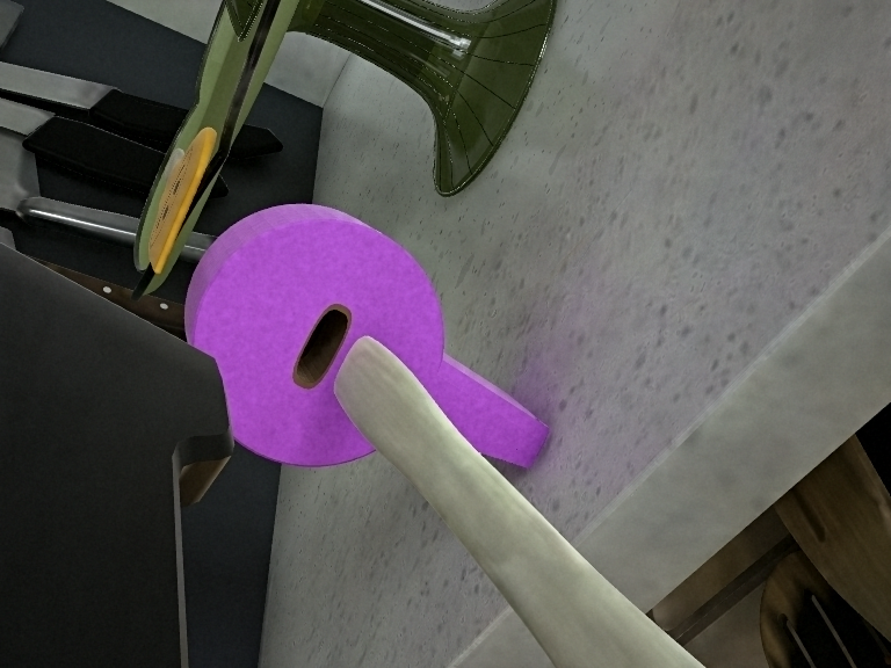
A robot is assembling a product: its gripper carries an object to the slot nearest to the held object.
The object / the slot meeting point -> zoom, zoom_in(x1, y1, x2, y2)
zoom_in(220, 270, 410, 460)
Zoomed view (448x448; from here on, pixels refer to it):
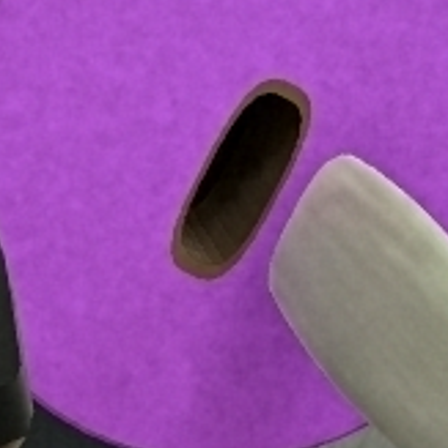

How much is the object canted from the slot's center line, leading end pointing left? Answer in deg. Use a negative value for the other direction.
3.1

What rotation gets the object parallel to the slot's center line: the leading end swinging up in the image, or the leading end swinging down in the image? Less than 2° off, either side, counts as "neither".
down

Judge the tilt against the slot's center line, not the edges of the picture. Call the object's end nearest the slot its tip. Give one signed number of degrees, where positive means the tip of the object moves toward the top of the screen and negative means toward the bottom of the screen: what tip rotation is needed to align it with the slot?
-3.2

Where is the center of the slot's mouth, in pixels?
(241, 179)

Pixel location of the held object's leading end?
(308, 216)

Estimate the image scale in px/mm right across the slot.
8.2

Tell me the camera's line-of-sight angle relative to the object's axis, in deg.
22.3

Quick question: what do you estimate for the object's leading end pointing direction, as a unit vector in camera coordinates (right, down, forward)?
[-0.33, -0.27, 0.91]

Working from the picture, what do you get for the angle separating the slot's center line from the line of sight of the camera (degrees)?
16.3

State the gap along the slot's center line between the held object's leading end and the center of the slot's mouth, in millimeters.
19

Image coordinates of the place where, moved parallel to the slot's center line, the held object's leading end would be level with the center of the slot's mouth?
(278, 179)
